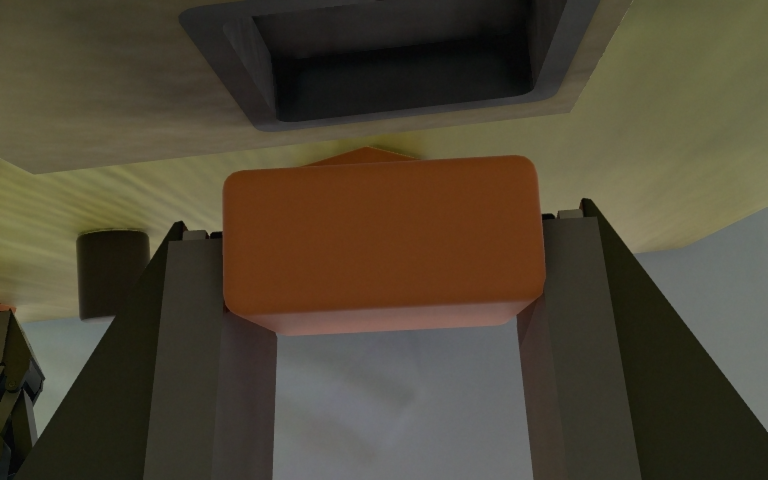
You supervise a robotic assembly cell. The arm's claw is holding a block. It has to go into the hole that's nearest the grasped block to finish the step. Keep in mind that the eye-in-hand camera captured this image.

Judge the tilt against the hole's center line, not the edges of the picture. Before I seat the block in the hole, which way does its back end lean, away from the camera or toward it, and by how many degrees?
Toward the camera, by 2 degrees.
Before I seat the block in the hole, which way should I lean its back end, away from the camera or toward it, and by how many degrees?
Away from the camera, by 2 degrees.
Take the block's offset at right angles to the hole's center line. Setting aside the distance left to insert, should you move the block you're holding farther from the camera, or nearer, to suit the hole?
Nearer
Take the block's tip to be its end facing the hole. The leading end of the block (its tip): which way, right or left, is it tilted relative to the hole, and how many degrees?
Right, 3°
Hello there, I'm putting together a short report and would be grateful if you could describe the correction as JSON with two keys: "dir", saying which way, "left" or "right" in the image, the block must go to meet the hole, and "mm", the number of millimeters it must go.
{"dir": "right", "mm": 3.6}
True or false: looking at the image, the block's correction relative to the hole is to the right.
True
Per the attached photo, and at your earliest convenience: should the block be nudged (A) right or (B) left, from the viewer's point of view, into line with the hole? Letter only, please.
A
